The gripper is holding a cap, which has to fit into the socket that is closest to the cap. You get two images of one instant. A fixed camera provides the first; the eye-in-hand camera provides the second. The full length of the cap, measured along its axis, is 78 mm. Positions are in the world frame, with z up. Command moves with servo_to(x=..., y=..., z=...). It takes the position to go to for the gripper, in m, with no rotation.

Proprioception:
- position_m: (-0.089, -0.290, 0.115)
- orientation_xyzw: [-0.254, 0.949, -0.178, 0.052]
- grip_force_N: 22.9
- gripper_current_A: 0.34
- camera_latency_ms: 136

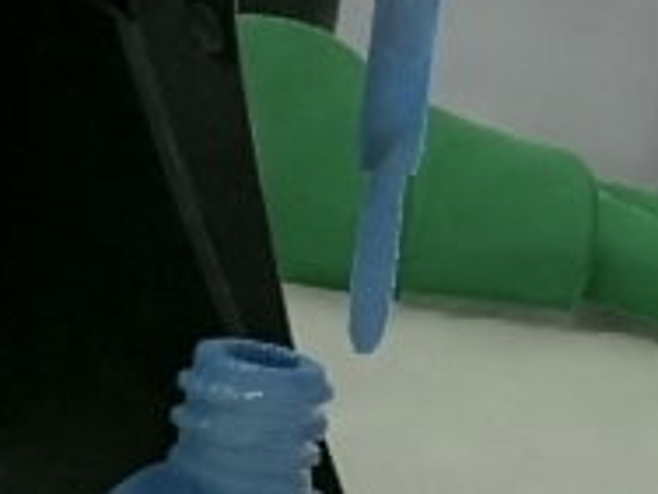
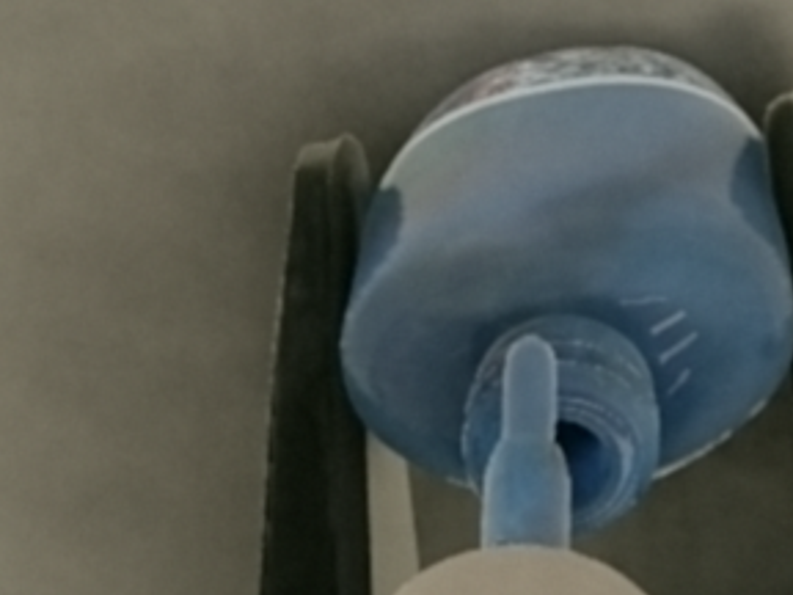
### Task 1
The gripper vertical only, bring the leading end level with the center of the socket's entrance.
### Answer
servo_to(x=-0.089, y=-0.290, z=0.112)
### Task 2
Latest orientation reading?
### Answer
[-0.254, 0.949, -0.178, 0.052]
